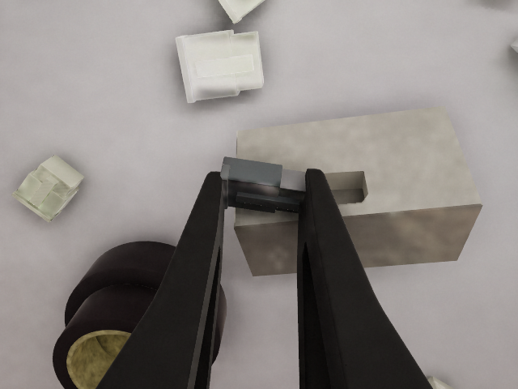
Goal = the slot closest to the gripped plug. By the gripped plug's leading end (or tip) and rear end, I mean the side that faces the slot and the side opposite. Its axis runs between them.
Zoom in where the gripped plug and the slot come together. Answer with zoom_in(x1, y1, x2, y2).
zoom_in(140, 20, 450, 330)
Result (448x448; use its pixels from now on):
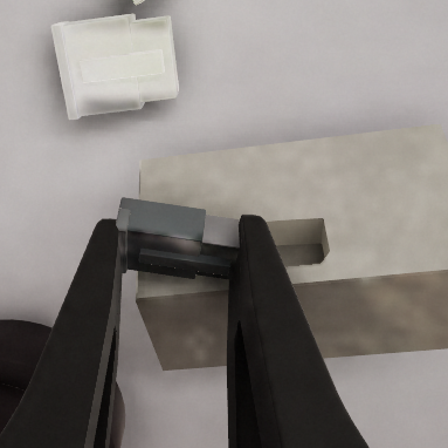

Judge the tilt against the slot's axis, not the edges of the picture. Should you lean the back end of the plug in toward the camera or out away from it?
away

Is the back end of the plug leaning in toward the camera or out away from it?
toward

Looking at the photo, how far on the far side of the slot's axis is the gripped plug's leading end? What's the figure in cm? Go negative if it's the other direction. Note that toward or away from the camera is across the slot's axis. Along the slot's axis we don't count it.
-0.36

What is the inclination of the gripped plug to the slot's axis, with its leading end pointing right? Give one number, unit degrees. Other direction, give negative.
-12

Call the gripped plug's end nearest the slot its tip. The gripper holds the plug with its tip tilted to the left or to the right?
The tip is tilted to the left.

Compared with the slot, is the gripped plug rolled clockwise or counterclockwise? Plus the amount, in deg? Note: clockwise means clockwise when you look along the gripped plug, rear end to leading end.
Clockwise, 9 degrees

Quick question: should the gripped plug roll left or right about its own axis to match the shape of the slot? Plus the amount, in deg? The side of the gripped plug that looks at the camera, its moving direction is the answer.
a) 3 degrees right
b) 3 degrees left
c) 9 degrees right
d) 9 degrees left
c

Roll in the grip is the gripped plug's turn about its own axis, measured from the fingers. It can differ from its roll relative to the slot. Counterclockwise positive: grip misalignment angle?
-7°
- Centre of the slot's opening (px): (260, 245)
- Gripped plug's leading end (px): (176, 264)
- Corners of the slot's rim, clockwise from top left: (195, 229), (323, 215), (332, 262), (196, 275)
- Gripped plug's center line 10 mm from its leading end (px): (180, 230)
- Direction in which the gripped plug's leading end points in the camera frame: [-0.06, 0.53, 0.85]
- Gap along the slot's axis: 0.35 cm
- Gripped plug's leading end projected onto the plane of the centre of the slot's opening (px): (179, 276)
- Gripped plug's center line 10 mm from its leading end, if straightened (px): (166, 227)
